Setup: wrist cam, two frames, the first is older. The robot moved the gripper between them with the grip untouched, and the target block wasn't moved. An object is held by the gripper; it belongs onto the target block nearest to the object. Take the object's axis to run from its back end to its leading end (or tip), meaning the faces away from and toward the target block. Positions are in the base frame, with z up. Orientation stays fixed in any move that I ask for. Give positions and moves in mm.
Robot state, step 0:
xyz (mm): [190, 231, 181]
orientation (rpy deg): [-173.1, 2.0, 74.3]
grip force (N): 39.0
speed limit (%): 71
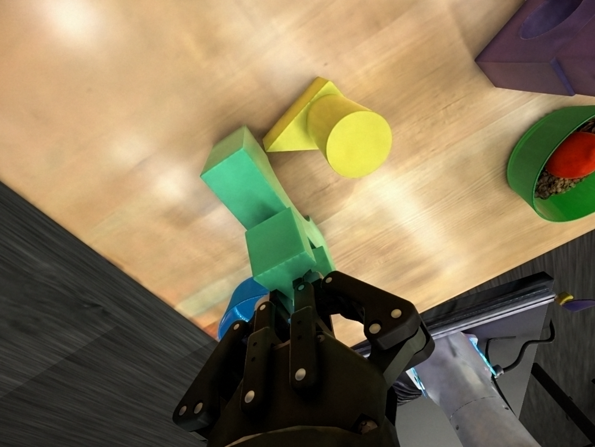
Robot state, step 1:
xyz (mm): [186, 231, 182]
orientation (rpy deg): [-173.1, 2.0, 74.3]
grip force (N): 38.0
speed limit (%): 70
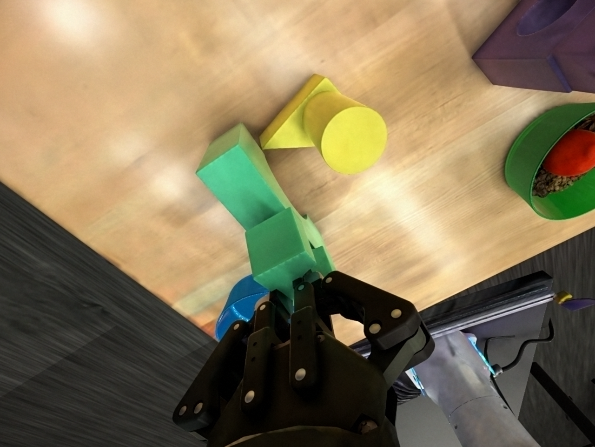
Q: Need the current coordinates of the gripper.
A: [186, 231, 182]
